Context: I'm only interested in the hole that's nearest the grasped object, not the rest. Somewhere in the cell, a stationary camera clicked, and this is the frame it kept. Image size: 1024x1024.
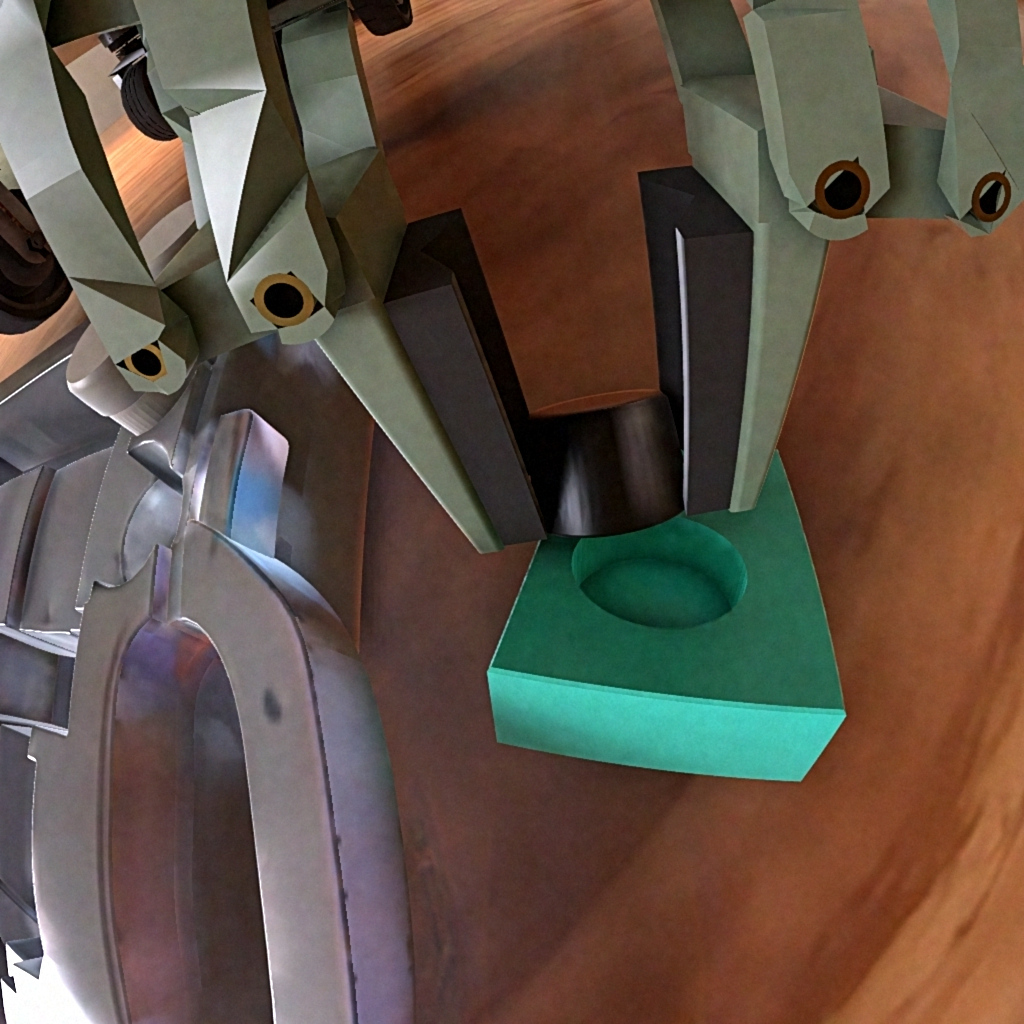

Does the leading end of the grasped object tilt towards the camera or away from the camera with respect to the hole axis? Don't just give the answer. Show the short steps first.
If it were straight, the grasped object would be seen about 57° from end-on
It's seen about 72° from end-on
Its tail end leans 72 - 57 = 15° away from the camera, so its leading end points towards the camera
=> Towards

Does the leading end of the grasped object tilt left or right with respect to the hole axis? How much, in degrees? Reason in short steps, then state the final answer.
Leading end at (613, 507)
10 mm back along its center line: (604, 454)
If it were straight, that would be at (615, 459)
The difference has a component of 12.9 px left
At about 5.7 px/mm, that's 12.9 / 5.7 = 2.3 mm
Its tail end leans asin(2.3 / 10) = 13° that way, so its leading end points right
=> 13° right

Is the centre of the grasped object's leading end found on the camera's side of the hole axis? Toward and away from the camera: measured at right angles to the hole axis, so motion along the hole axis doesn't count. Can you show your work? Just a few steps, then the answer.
Leading end at (613, 507), hole at (660, 563)
Gap along the axis ≈ 7.1 mm
Pushed straight in, it lands at (611, 538)
Its miss has a component of 19.6 px away from the camera
Scale that way ≈ 3.32 px/mm
Offset = 19.6 / 3.32 = 5.9 mm
=> No

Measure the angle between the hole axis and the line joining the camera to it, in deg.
51

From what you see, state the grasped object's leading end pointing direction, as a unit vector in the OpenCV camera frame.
[0.21, 0.93, 0.29]

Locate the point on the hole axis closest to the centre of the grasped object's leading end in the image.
(665, 531)
